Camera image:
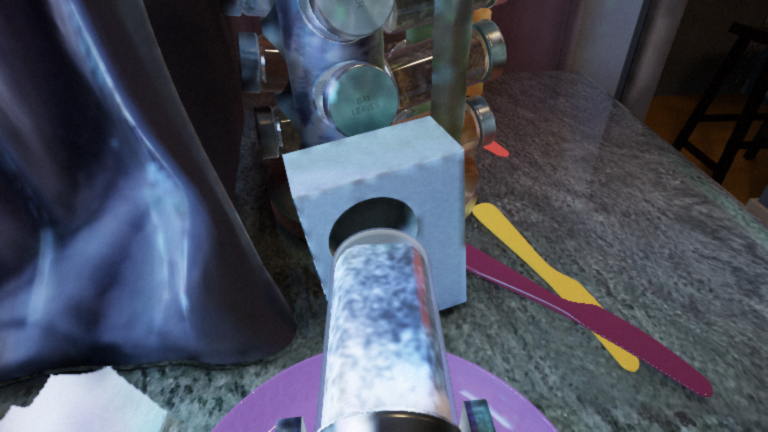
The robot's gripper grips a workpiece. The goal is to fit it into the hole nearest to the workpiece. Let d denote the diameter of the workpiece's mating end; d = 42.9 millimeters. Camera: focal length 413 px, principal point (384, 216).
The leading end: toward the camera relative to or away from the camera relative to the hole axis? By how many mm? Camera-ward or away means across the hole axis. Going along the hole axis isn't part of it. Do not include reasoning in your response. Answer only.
13 mm toward
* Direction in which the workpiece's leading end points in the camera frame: [-0.03, -0.60, 0.80]
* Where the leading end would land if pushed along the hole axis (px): (362, 221)
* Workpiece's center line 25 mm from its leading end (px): (382, 306)
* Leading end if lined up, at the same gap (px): (393, 278)
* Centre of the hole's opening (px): (374, 236)
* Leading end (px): (380, 262)
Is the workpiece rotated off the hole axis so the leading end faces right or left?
Right
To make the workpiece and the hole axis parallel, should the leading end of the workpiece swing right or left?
Left
